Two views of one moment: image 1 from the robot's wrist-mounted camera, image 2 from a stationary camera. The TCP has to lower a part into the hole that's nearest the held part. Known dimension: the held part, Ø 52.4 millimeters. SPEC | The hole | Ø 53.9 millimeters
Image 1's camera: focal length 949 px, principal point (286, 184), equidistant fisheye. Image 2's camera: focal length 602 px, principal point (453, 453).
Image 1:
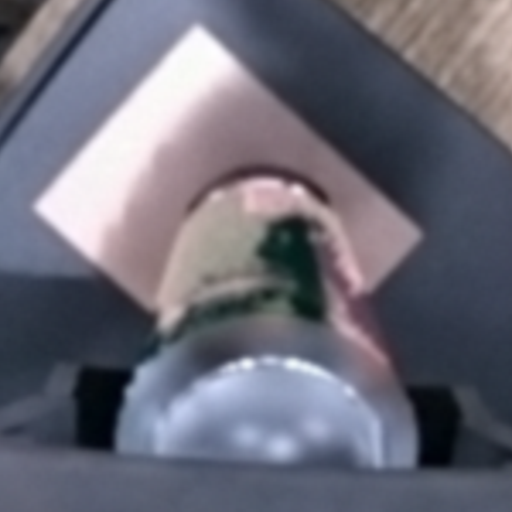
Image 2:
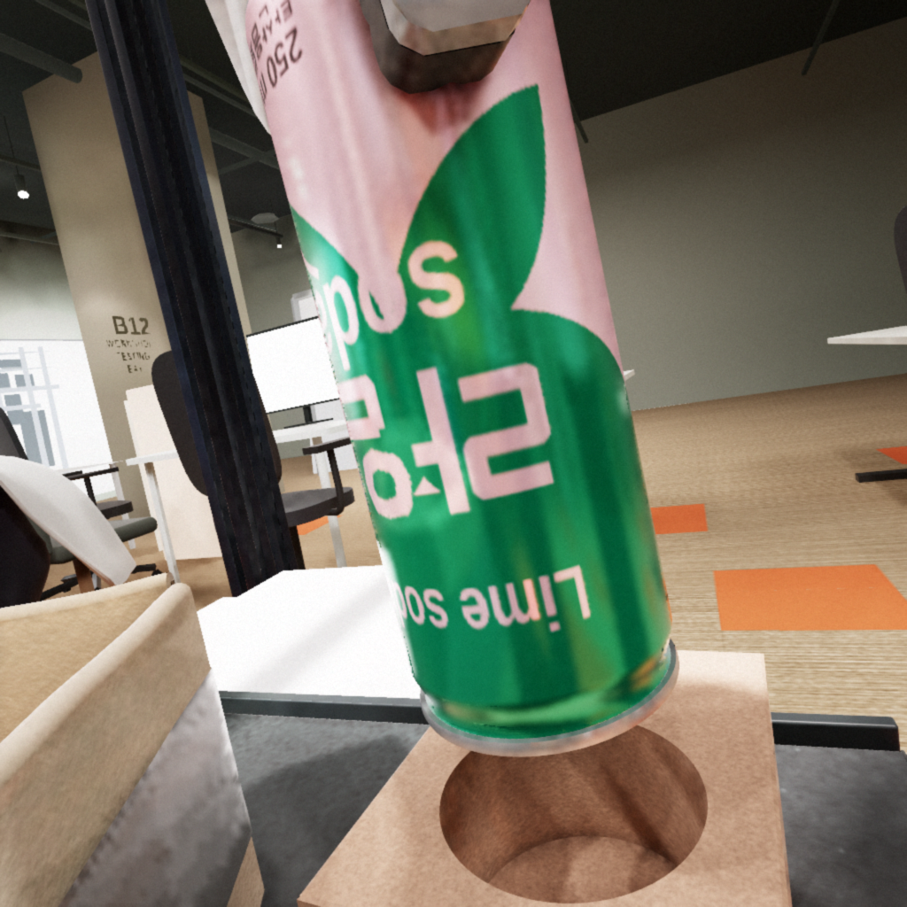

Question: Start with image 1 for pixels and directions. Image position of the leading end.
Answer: (261, 263)

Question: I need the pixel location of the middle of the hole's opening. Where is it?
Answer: (261, 246)

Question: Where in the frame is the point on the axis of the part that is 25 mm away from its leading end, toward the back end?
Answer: (261, 287)

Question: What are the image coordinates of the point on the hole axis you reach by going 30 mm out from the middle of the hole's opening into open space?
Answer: (263, 265)

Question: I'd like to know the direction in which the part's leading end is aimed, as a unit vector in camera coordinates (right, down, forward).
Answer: [-0.03, -0.18, 0.98]

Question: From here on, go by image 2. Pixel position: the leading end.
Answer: (546, 674)

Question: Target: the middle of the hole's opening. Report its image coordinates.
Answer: (567, 789)

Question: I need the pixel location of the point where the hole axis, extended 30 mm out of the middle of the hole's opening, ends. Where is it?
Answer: (545, 653)

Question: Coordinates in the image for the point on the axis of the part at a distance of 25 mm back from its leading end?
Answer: (519, 558)

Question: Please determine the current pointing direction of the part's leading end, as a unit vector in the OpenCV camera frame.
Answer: [0.23, 0.97, 0.12]

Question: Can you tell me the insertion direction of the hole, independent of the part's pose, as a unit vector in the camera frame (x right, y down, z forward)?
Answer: [0.17, 0.98, 0.12]

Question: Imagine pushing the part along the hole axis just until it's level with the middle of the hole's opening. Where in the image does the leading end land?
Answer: (564, 788)

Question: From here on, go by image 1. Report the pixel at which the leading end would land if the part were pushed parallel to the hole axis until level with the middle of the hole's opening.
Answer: (259, 247)

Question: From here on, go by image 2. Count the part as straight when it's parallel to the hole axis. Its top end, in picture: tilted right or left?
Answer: left

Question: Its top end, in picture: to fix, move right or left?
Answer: right

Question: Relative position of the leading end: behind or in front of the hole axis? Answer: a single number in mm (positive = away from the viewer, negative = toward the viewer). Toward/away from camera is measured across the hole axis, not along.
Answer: 0.4

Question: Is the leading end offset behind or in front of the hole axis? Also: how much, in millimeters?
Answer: Behind, 0.4 mm

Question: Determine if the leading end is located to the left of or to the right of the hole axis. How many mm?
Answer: Left, 0.5 mm

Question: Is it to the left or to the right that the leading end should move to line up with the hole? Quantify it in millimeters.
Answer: Right, 0.5 mm

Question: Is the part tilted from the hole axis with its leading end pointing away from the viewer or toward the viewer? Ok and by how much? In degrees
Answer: Away, 1°
